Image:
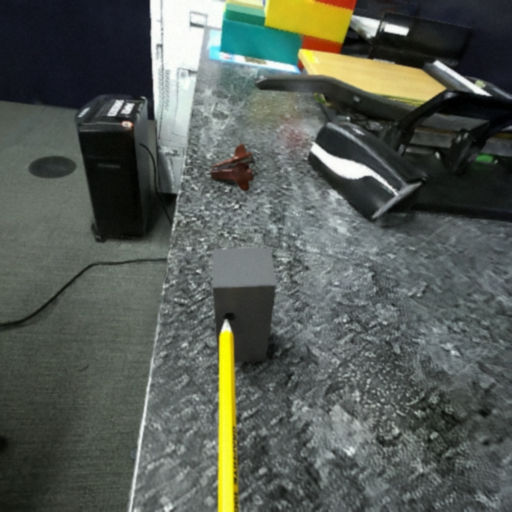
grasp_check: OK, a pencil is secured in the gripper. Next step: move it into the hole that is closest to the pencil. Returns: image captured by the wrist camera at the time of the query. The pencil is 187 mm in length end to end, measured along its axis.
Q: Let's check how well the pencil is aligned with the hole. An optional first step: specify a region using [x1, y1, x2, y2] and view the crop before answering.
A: [170, 280, 270, 380]
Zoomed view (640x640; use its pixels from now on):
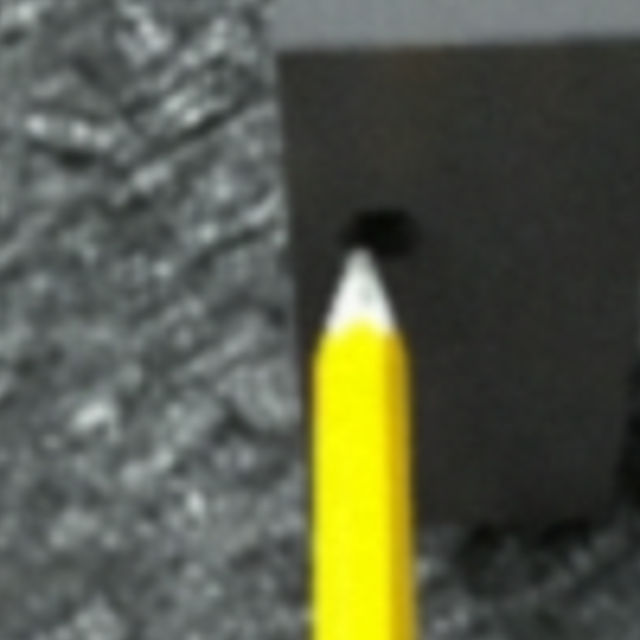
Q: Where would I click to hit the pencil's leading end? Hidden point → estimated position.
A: [360, 254]
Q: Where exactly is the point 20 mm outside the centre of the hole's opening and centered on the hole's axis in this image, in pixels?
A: [388, 427]
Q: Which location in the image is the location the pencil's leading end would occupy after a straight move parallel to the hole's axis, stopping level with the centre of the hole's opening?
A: [359, 210]
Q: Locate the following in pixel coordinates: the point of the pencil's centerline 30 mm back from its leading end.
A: [363, 549]
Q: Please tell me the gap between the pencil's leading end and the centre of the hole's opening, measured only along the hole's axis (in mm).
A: 4.8 mm
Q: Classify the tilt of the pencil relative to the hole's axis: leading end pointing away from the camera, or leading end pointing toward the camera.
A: Away
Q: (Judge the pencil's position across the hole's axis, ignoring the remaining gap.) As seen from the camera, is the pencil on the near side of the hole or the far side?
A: near
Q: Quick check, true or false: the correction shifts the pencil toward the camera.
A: False
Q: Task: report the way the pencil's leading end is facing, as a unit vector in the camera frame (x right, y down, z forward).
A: [-0.08, -0.64, 0.76]
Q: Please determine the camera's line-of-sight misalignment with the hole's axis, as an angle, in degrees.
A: 56°
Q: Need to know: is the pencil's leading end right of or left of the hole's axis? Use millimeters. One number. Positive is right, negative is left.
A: -2.0
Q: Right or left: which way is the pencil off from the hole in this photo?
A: It's off to the left.
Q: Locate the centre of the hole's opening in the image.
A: [382, 235]
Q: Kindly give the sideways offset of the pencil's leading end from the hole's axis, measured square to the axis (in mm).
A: 4.7 mm
